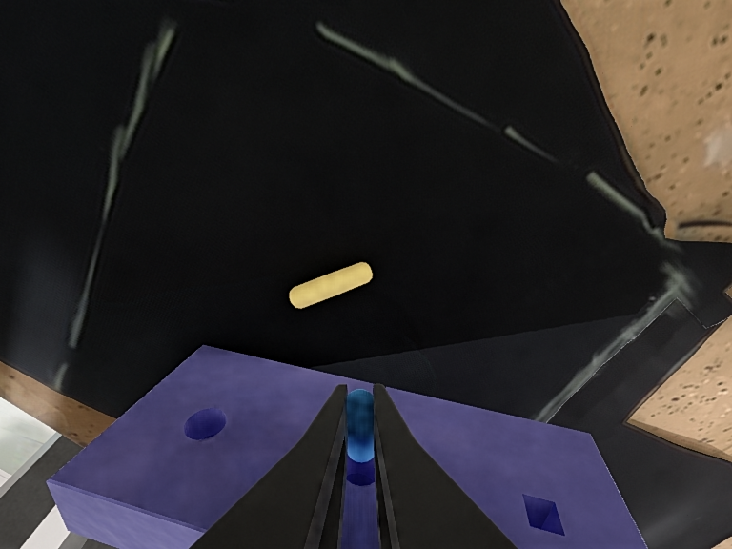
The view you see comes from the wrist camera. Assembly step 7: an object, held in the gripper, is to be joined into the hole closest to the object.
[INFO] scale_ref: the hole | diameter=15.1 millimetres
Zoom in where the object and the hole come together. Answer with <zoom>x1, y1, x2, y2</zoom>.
<zoom>280, 330, 450, 500</zoom>
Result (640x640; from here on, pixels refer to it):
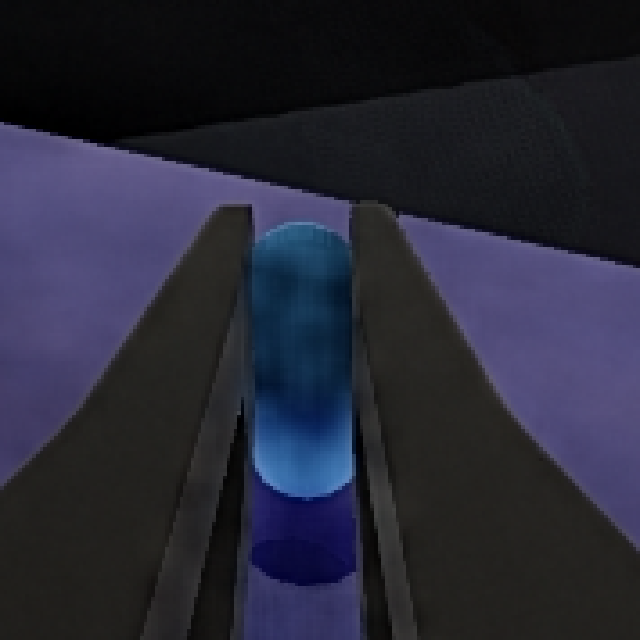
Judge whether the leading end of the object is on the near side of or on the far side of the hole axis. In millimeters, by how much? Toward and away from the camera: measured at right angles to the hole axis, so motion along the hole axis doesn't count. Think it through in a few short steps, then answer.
Leading end at (308, 459), hole at (304, 507)
Gap along the axis ≈ 10.3 mm
Pushed straight in, it lands at (298, 536)
Its miss has a component of 29.4 px to the near side
Scale that way ≈ 9.9 px/mm
Offset = 29.4 / 9.9 = 3.0 mm
Answer: Near side, 3.0 mm
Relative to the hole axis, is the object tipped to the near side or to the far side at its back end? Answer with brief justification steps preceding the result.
If it were straight, the object would be seen about 38° from end-on
It's seen about 37° from end-on
Its back end leans 38 - 37 = 1° to the near side, so its leading end points to the far side
Answer: Near side
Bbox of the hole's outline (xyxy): [224, 437, 384, 586]
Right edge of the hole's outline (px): (384, 521)
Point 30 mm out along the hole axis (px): (337, 271)
